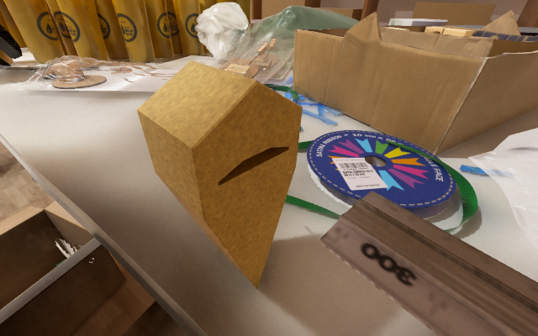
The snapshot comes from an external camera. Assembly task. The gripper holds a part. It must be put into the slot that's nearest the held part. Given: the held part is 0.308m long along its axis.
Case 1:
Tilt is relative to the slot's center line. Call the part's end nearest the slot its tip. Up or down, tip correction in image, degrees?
Down 3°
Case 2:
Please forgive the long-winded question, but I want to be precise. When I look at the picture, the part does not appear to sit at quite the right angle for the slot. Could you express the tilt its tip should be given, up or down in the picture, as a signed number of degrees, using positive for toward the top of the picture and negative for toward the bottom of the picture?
-3°
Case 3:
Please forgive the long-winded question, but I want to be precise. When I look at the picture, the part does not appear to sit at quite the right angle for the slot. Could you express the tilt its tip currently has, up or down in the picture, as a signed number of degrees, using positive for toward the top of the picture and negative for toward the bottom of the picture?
+3°
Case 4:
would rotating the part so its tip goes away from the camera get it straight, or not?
yes
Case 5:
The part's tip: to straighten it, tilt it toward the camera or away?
Away, by 2°.
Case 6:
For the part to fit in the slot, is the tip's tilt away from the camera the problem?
No
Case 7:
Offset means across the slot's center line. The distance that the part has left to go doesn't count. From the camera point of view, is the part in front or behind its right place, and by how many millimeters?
Behind, 12 mm
